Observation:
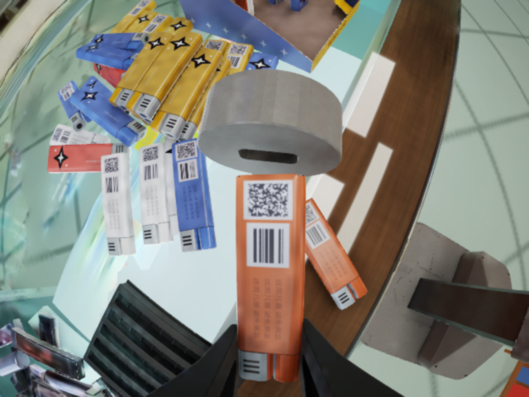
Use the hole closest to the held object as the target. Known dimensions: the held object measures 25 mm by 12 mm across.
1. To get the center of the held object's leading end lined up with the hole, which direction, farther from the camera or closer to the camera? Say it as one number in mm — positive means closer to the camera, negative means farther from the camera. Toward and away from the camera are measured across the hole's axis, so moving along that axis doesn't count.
-17.7
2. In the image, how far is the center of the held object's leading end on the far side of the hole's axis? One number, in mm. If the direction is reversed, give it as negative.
-17.7
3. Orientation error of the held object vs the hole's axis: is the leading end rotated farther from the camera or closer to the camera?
Closer
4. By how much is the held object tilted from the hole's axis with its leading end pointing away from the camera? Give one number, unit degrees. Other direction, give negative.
-9.4
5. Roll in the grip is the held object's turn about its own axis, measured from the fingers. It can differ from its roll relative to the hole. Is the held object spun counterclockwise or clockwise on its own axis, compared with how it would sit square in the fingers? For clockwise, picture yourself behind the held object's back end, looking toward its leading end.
Counterclockwise
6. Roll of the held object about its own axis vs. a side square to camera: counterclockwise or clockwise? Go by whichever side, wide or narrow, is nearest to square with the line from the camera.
Counterclockwise
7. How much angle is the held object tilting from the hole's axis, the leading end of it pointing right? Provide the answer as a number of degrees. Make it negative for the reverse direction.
-6.9
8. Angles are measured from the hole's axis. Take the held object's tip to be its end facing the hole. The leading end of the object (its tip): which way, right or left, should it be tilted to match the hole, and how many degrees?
Right, 6.9°
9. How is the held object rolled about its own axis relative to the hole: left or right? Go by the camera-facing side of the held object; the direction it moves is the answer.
Left
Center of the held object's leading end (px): (270, 176)
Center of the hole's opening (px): (268, 156)
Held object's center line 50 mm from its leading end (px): (270, 308)
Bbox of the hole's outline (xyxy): [237, 148, 299, 164]
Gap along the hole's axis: 13.7 mm
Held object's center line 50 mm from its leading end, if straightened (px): (254, 314)
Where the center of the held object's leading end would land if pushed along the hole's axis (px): (275, 141)
